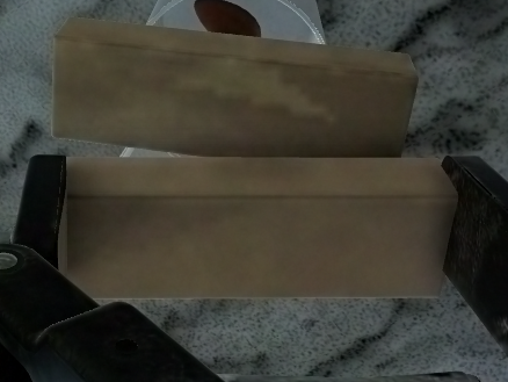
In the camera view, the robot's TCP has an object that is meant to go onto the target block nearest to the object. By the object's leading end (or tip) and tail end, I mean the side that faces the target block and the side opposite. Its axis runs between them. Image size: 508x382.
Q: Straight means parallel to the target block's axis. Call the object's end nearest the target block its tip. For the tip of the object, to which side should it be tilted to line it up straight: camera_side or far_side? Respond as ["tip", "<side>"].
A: ["tip", "far_side"]

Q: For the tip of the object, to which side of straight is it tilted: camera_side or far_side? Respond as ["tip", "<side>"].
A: ["tip", "camera_side"]

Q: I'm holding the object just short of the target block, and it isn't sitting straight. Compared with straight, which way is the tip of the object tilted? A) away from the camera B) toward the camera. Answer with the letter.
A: B

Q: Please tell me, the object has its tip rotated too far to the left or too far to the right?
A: Too far to the left.

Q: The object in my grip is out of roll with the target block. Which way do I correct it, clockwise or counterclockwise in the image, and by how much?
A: Clockwise, by 2°.

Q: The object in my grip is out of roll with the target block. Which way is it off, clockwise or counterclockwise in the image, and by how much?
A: Counterclockwise, by 2°.

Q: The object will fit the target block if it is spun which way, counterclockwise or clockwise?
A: clockwise

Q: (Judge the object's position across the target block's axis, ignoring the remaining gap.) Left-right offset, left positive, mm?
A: -6.1 mm

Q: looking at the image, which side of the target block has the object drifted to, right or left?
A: right

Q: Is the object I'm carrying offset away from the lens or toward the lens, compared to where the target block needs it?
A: It's offset away from the lens.

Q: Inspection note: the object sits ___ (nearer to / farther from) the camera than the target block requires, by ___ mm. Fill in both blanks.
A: Farther from, 15.3 mm

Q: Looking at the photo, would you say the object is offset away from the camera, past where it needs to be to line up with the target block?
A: Yes
